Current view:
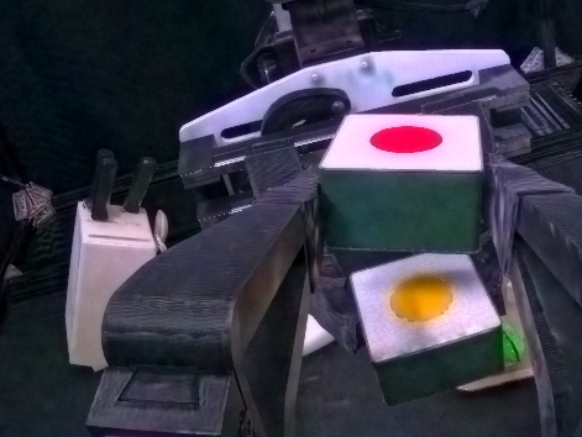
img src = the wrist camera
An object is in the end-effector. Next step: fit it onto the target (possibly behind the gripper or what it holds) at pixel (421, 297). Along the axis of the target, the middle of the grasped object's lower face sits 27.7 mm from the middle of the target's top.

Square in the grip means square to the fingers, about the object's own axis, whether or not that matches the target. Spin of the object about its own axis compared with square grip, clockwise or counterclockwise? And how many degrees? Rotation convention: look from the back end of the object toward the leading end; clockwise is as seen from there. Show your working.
Across its leading end, its midline runs from [337, 213] to [478, 217]
Square in the fingers, that would run from [336, 217] to [477, 213]
So it's rolled about 6° clockwise
=> Clockwise, 6°
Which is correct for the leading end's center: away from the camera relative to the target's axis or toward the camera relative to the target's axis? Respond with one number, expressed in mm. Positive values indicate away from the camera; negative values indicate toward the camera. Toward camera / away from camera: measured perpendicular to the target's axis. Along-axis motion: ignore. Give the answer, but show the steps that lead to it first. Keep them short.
Leading end at [407, 215], target at [421, 297]
Gap along the axis ≈ 27.7 mm
Pushed straight on, it lands at [420, 288]
Its miss has a component of 8.9 px away from the camera
Scale that way ≈ 2.44 px/mm
Offset = 8.9 / 2.44 = 3.6 mm
=> 3.6
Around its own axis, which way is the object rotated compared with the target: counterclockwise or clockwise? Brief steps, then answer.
Across its leading end, its midline runs from [337, 213] to [478, 217]
Matched to the target, that would run from [337, 224] to [474, 207]
So it's rolled about 18° clockwise
=> Clockwise
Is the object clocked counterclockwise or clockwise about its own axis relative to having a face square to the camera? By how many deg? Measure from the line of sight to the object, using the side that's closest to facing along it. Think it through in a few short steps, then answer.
Across its leading end, its midline runs from [337, 213] to [478, 217]
Square to the camera, that would run from [336, 216] to [478, 214]
So it's rolled about 5° clockwise
=> Clockwise, 5°
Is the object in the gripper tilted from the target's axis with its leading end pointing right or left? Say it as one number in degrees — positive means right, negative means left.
-9
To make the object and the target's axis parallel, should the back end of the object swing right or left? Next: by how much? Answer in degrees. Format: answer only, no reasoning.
Left, 9°
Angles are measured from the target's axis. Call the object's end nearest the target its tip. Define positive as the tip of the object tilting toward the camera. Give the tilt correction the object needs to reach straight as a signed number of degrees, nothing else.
-10
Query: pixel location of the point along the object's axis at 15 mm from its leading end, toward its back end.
[406, 163]
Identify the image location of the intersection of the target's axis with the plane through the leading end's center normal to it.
[407, 224]
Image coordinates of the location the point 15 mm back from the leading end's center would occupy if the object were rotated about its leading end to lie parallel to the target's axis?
[398, 169]
